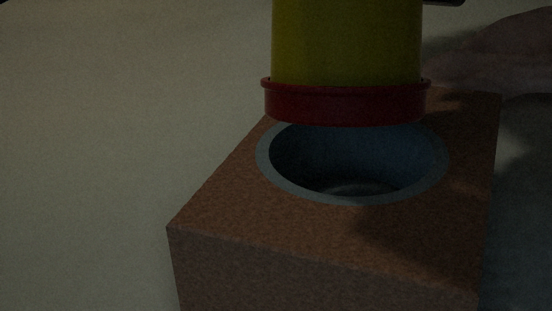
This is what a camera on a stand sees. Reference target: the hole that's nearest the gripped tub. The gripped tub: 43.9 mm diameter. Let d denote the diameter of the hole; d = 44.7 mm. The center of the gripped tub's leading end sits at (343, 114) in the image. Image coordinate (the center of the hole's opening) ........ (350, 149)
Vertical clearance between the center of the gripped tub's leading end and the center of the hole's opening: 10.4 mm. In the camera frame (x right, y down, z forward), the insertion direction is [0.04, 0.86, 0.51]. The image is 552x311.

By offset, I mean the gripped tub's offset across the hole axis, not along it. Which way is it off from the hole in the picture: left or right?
Left
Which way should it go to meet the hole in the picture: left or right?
Right
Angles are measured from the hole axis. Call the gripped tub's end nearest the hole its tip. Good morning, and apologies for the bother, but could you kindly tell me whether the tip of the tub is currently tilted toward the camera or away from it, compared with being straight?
Toward
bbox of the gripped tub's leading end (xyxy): [264, 104, 425, 128]
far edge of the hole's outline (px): (350, 112)
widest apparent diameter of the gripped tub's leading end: 161 px
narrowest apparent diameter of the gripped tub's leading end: 24 px
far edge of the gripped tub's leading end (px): (344, 104)
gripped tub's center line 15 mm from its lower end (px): (344, 57)
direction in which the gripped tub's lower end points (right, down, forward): [0.00, 0.98, 0.22]
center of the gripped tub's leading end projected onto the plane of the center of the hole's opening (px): (342, 148)
